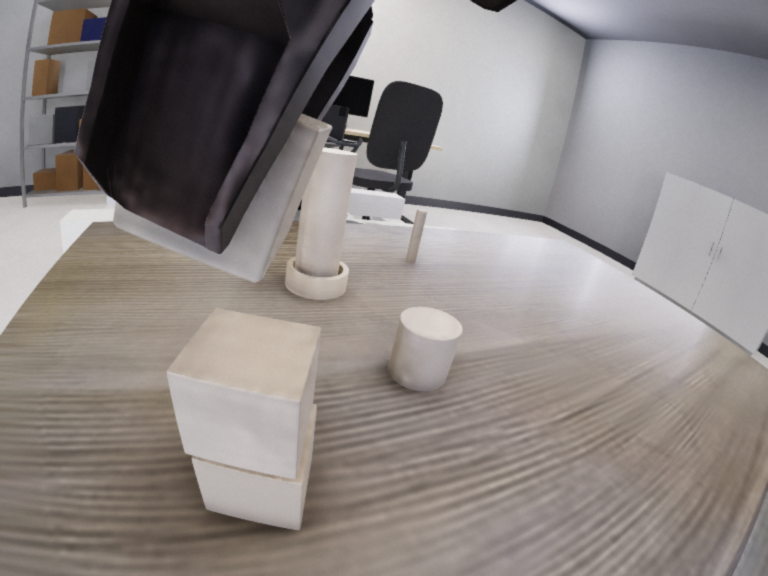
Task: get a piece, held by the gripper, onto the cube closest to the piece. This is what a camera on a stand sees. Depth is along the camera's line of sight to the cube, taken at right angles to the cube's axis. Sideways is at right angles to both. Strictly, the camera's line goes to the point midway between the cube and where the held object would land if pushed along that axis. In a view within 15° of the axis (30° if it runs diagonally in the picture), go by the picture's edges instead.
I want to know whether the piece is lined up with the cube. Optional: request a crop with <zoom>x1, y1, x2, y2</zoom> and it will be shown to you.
<zoom>0, 110, 430, 540</zoom>
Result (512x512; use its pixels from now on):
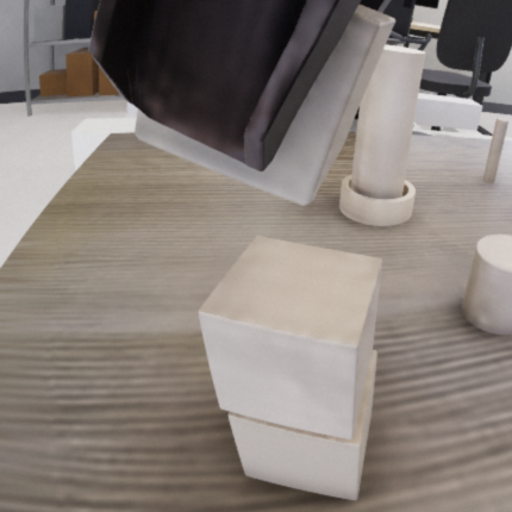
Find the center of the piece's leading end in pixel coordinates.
x=247, y=142
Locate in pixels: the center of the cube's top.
x=297, y=281
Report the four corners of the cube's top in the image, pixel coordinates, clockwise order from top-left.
x=255, y=233, x=384, y=257, x=360, y=347, x=195, y=310
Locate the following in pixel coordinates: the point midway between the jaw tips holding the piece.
x=249, y=90
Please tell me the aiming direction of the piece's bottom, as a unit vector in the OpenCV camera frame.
[-0.42, 0.83, 0.37]
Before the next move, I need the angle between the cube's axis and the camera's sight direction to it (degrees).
54
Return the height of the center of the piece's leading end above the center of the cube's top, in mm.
27
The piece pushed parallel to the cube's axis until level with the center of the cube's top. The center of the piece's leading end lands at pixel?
x=250, y=276
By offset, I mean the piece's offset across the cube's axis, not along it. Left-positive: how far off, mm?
9 mm
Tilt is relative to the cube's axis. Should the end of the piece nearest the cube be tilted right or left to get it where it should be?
right
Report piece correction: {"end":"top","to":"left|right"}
{"end":"top","to":"left"}
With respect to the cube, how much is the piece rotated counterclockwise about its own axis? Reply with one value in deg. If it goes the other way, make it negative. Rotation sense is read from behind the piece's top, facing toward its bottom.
4
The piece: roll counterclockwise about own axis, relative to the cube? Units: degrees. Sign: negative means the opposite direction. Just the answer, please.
4
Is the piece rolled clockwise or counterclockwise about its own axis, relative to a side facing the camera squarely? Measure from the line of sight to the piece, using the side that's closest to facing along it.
clockwise
